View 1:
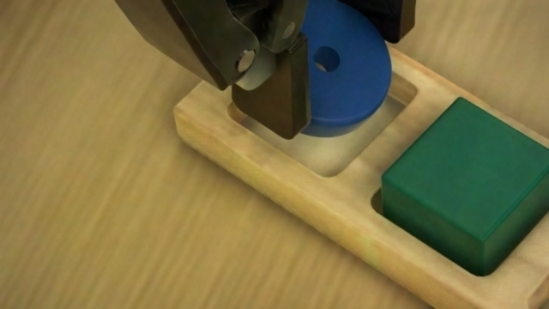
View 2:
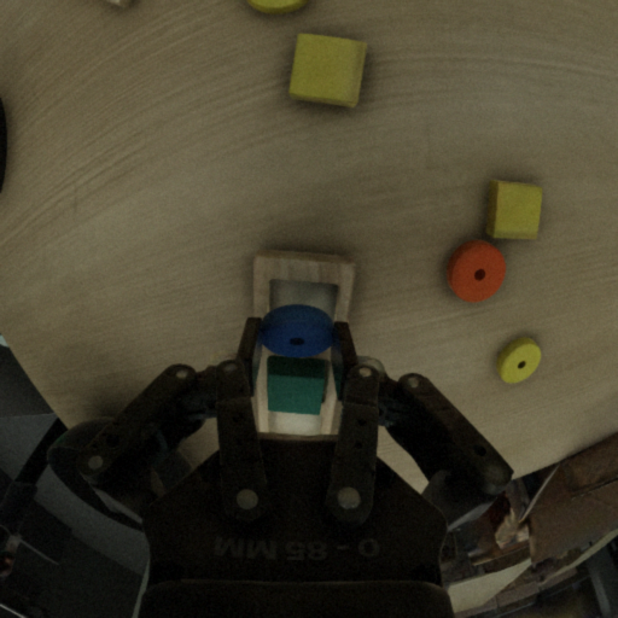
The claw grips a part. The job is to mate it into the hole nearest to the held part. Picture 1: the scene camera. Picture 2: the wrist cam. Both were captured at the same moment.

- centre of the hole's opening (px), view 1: (321, 100)

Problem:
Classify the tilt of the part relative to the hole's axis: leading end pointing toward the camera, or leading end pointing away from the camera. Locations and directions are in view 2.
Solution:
toward
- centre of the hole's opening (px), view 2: (301, 313)
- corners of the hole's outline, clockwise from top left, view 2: (266, 278), (341, 284), (333, 344), (266, 339)
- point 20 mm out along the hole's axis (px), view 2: (299, 332)
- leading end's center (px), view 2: (297, 324)
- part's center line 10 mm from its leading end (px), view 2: (297, 341)
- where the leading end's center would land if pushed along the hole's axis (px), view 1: (317, 103)
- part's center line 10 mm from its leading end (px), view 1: (326, 59)
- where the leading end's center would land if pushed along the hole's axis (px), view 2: (298, 312)
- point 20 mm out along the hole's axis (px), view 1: (317, 53)
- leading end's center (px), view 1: (314, 74)

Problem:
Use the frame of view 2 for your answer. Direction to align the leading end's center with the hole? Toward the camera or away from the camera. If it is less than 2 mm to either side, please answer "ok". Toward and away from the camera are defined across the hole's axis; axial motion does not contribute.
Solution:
ok

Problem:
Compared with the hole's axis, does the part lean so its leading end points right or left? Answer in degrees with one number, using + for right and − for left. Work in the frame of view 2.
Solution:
-5

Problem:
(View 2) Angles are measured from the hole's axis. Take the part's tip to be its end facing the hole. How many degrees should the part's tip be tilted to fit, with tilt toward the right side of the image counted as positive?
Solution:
5°
